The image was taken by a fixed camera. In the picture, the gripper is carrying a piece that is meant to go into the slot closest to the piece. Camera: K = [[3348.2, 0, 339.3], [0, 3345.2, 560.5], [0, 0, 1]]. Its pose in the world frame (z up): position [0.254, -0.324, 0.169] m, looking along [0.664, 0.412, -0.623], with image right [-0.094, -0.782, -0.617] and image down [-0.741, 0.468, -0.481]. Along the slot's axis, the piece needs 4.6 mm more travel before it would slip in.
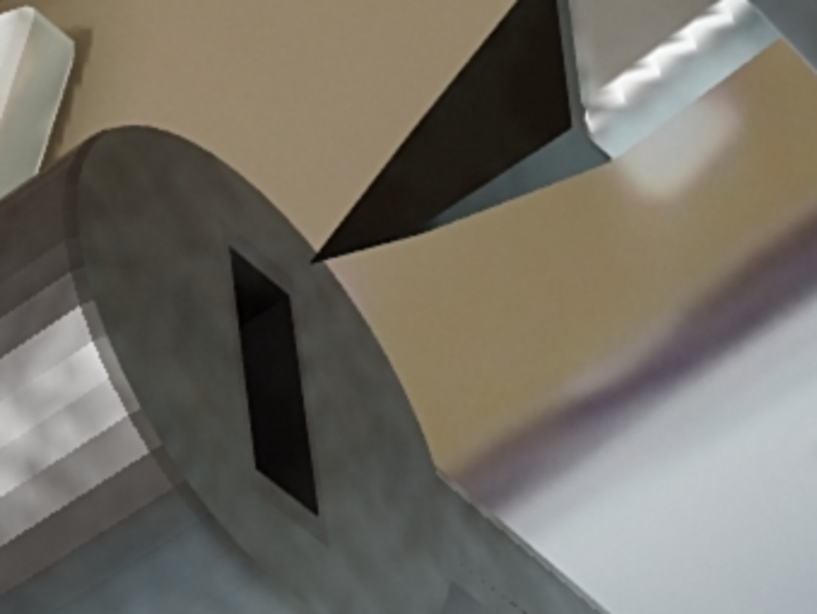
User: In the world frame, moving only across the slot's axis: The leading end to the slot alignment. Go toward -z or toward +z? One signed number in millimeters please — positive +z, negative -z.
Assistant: -3
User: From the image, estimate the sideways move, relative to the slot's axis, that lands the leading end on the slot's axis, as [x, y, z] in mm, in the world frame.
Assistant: [-2.5, 0.0, -2.7]
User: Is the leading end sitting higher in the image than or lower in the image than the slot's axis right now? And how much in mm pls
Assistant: Higher, 4 mm
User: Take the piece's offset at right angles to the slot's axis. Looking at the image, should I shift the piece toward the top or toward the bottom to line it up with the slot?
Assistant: Shift it toward the bottom of the image.
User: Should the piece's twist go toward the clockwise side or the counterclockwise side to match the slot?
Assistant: counterclockwise
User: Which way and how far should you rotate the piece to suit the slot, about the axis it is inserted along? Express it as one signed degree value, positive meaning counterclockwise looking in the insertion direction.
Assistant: +6°
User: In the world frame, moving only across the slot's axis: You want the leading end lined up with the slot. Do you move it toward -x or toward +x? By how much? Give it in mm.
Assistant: -x, 2 mm
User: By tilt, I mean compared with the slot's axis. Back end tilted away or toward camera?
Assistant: toward
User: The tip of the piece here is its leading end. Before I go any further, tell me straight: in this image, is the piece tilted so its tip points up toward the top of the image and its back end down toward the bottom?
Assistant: No
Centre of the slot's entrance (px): (273, 378)
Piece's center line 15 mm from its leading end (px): (547, 82)
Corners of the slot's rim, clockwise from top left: (228, 245), (289, 295), (319, 518), (255, 468)
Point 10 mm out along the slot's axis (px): (439, 273)
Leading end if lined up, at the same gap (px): (348, 331)
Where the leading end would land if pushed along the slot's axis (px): (233, 313)
